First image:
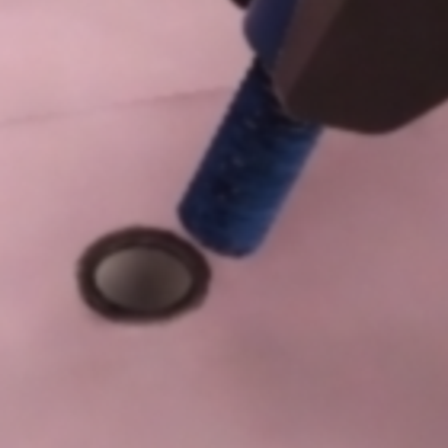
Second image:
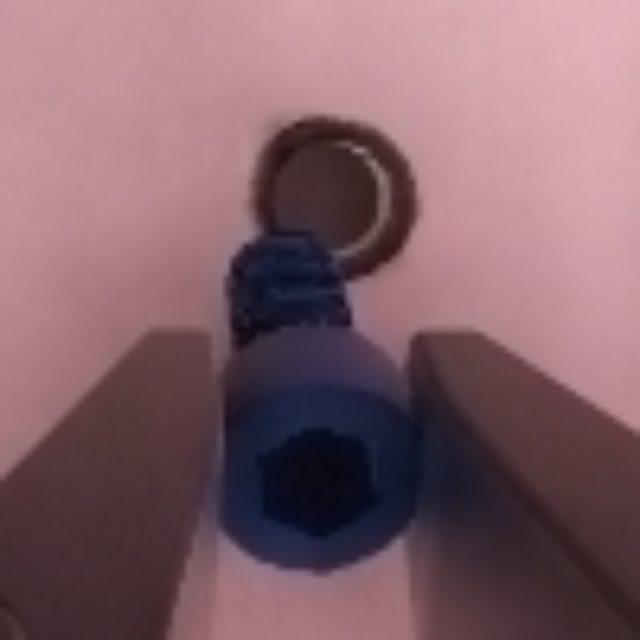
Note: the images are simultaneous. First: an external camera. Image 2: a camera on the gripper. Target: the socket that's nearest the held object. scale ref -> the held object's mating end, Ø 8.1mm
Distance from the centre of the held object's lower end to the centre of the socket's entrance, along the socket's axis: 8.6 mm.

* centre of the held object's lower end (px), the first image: [217, 229]
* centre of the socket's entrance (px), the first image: [143, 275]
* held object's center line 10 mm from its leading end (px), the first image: [262, 143]
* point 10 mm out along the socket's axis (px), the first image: [147, 198]
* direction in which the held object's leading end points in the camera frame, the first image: [-0.30, 0.74, 0.60]
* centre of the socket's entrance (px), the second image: [332, 199]
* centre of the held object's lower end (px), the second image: [283, 278]
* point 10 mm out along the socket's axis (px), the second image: [342, 202]
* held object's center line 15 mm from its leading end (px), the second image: [300, 377]
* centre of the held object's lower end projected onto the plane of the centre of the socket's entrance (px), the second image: [278, 271]
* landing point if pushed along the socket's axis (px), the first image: [211, 296]

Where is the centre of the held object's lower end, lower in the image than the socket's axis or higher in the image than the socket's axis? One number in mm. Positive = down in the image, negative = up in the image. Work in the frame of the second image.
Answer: 5.3

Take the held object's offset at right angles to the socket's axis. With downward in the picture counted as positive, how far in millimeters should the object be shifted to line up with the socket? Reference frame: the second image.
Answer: -5.3 mm

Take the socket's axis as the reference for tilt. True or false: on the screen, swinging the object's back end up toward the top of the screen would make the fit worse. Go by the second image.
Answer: False

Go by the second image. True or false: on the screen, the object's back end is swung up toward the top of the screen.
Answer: False

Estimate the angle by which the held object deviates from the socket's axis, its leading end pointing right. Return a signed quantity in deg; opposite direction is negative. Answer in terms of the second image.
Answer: -2

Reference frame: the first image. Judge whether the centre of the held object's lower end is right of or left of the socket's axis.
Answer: right

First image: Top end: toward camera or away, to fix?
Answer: toward

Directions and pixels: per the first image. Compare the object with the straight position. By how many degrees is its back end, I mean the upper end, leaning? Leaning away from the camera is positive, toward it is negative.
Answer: +9°
